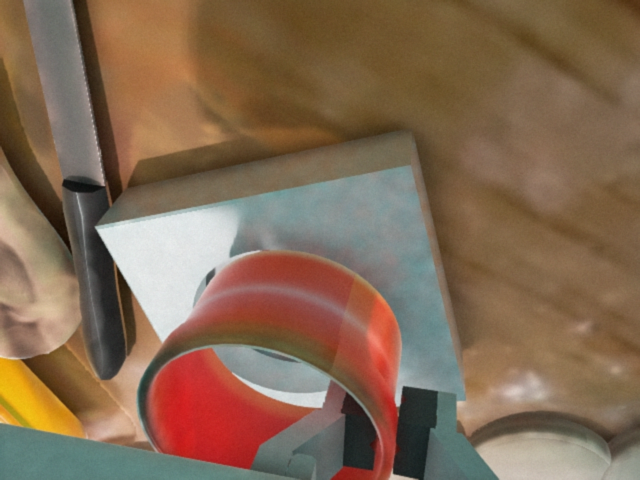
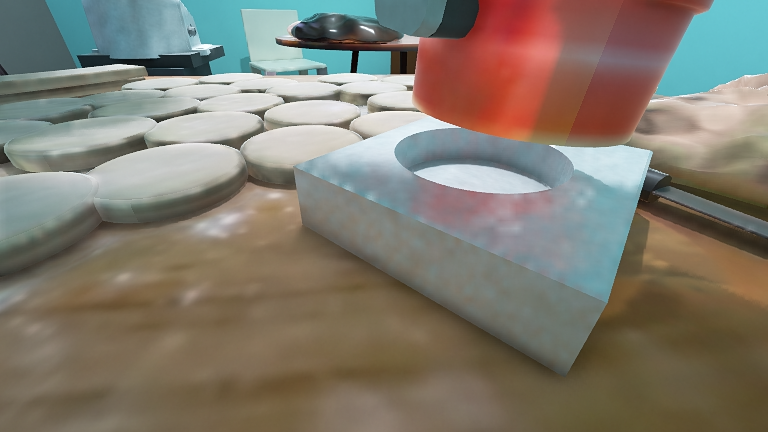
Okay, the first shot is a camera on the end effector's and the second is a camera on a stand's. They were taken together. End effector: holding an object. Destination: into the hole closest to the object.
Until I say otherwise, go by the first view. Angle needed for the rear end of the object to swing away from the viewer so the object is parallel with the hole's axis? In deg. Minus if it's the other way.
1.0
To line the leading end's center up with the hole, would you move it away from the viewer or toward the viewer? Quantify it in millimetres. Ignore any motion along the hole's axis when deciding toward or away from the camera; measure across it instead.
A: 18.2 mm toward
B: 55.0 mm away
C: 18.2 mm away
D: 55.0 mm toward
C
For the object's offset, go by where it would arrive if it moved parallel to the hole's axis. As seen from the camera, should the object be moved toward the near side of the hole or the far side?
far
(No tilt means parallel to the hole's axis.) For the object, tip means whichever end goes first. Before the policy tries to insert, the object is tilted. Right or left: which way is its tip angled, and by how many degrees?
Right, 4.6 degrees
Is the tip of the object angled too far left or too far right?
Too far right
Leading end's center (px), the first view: (298, 336)
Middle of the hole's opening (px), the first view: (286, 327)
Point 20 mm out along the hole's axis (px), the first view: (275, 368)
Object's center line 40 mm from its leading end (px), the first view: (261, 437)
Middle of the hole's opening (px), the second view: (479, 153)
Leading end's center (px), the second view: (512, 112)
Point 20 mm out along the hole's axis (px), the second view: (488, 102)
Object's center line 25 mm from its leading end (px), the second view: (539, 21)
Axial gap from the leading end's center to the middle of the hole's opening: 21.2 mm
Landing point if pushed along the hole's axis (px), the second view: (498, 172)
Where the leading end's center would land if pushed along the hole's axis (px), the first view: (308, 294)
